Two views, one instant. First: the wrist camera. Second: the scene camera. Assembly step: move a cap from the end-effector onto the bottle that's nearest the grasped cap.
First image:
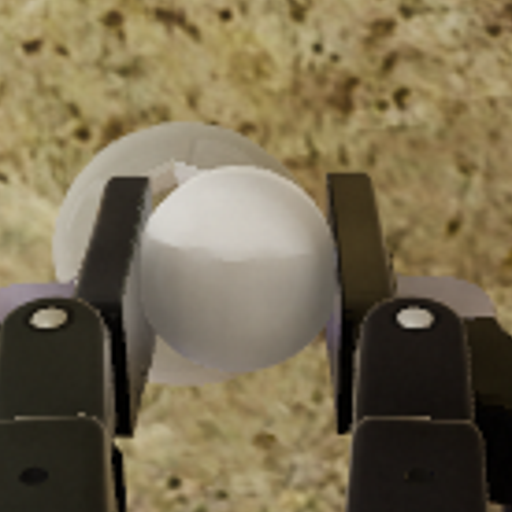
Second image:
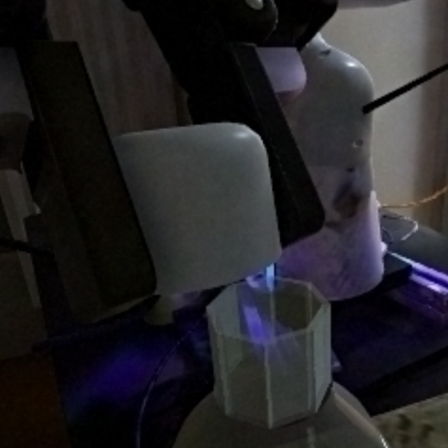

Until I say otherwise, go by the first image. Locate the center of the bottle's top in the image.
(177, 229)

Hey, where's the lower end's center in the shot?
(239, 258)

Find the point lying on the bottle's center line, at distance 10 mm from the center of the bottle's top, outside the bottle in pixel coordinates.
(174, 223)

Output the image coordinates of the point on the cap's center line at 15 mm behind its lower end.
(237, 271)

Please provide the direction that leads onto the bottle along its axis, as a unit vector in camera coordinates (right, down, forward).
[0.00, 0.22, 0.98]

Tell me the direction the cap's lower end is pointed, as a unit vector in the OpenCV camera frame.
[0.05, 0.04, 1.00]

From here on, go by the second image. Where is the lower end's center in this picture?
(200, 263)

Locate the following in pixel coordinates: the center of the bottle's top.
(268, 305)

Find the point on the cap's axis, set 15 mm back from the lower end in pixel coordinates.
(185, 178)

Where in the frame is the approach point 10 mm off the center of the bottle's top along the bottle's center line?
(264, 257)

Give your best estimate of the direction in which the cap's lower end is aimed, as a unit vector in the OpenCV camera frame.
[0.12, 0.97, 0.20]

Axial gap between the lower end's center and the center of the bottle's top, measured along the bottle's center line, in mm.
10.5 mm

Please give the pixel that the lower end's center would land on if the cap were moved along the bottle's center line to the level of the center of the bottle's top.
(206, 315)

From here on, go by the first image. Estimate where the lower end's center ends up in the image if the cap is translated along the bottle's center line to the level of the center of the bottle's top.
(238, 261)

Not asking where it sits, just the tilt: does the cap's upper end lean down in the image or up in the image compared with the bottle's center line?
down

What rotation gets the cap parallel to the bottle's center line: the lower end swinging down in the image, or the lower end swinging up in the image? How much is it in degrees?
10° down

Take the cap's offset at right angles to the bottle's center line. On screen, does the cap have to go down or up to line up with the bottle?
Up

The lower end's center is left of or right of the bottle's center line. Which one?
right

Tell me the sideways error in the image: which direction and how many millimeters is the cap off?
Right, 10.0 mm

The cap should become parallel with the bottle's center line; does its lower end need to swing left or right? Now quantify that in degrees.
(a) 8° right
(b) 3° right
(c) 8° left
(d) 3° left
d

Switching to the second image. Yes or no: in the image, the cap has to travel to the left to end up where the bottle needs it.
No

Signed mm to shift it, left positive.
-11.4 mm
